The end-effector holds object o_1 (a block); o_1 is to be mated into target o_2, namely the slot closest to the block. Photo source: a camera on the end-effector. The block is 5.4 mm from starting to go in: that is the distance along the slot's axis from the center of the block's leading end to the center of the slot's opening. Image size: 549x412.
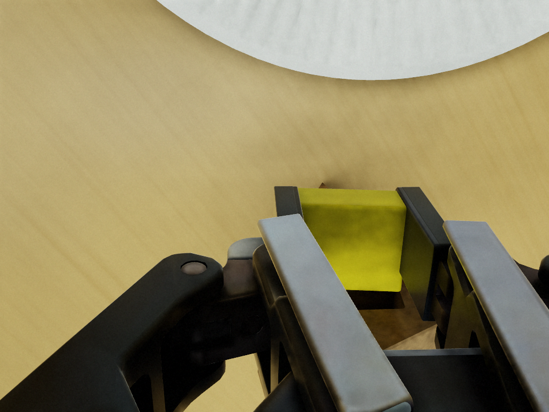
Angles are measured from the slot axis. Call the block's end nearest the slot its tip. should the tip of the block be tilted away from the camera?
yes
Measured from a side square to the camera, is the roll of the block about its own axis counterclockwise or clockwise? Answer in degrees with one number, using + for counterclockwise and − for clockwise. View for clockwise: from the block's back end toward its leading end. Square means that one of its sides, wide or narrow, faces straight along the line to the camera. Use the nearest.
6
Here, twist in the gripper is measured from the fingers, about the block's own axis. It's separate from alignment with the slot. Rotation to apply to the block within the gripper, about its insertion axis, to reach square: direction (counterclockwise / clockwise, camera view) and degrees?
counterclockwise, 6°
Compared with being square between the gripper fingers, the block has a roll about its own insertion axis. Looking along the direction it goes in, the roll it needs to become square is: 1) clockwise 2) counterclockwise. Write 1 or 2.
2
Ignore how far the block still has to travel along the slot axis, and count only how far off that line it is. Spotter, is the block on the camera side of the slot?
No
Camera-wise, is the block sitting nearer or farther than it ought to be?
farther
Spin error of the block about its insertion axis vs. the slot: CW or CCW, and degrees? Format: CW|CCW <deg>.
CW 4
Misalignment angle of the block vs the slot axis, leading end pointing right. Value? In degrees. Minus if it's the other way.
-1
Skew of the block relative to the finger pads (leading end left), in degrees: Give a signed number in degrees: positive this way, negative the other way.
0
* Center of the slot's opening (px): (345, 295)
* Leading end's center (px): (344, 279)
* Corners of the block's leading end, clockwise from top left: (291, 267), (395, 270), (401, 293), (290, 288)
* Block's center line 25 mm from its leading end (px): (350, 203)
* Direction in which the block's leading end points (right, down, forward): [-0.01, 0.91, 0.41]
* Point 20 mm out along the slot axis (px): (348, 239)
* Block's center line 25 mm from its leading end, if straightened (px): (347, 206)
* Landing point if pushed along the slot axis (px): (343, 293)
